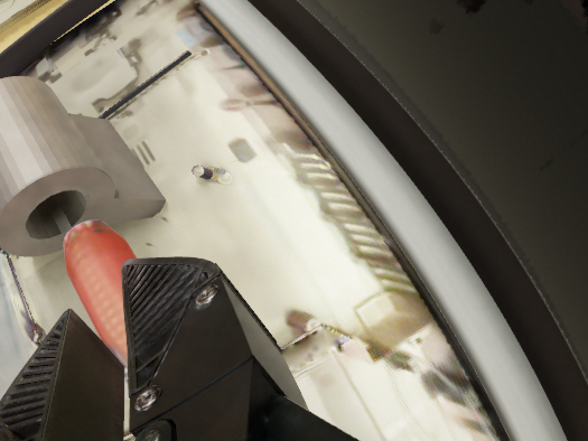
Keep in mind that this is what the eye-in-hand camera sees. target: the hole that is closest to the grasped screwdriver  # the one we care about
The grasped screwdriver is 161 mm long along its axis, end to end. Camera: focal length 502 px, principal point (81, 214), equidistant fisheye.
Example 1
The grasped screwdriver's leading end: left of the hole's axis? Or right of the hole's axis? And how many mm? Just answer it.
right, 5 mm
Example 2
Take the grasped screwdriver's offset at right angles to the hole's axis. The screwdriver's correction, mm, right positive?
-5 mm
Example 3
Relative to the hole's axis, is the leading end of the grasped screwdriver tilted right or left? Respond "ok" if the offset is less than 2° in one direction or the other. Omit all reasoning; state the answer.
ok
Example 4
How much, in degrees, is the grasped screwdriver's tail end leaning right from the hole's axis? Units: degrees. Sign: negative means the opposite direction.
+1
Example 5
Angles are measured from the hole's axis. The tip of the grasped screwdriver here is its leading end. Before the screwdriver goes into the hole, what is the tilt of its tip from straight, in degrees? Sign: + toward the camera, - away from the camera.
+4°
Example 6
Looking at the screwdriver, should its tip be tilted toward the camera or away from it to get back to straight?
away
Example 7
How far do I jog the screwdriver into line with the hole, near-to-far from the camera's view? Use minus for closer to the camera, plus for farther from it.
+1 mm
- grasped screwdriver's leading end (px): (79, 230)
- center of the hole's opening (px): (56, 215)
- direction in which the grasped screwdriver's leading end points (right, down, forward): [-0.45, -0.75, 0.48]
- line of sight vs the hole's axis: 56°
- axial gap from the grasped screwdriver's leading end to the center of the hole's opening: 11 mm
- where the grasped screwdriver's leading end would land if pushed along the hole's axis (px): (67, 207)
